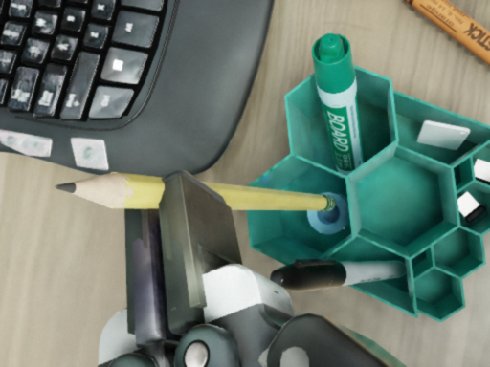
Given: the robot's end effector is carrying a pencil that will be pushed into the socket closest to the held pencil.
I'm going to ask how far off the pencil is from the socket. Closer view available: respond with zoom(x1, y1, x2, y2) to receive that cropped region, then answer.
zoom(280, 170, 380, 270)
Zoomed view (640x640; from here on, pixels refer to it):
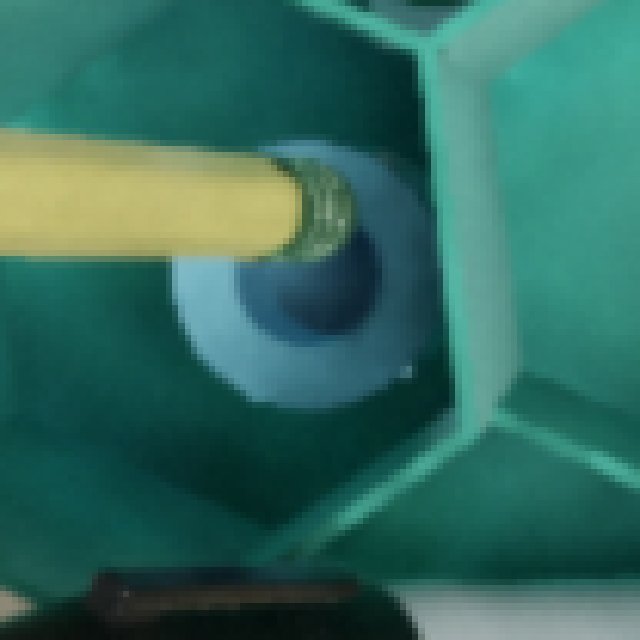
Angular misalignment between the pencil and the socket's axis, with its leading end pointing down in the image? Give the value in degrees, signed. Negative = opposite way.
+1
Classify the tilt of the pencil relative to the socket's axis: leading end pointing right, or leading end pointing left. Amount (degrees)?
10° right
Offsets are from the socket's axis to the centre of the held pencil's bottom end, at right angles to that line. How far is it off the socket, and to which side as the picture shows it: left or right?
5.1 mm to the right
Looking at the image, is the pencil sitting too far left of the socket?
No
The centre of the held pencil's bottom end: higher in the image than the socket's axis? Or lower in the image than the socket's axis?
Higher
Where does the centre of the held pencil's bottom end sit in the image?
(308, 210)
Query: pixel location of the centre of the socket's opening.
(307, 275)
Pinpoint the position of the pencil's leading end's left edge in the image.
(256, 210)
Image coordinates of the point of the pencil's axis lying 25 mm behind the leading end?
(209, 205)
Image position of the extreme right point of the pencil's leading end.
(359, 210)
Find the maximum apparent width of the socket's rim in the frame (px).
147
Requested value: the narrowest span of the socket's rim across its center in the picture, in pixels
143
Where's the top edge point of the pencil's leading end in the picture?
(308, 158)
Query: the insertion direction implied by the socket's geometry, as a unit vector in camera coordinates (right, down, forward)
[0.26, 0.03, 0.97]
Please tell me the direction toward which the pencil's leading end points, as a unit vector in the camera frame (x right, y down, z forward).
[0.41, 0.05, 0.91]
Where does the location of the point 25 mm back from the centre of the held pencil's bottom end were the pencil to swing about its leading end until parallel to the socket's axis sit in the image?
(270, 213)
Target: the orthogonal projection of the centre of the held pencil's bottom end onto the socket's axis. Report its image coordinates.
(240, 291)
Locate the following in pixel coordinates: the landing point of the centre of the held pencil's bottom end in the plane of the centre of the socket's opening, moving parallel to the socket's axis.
(364, 207)
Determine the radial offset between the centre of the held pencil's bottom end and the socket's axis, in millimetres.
8.0
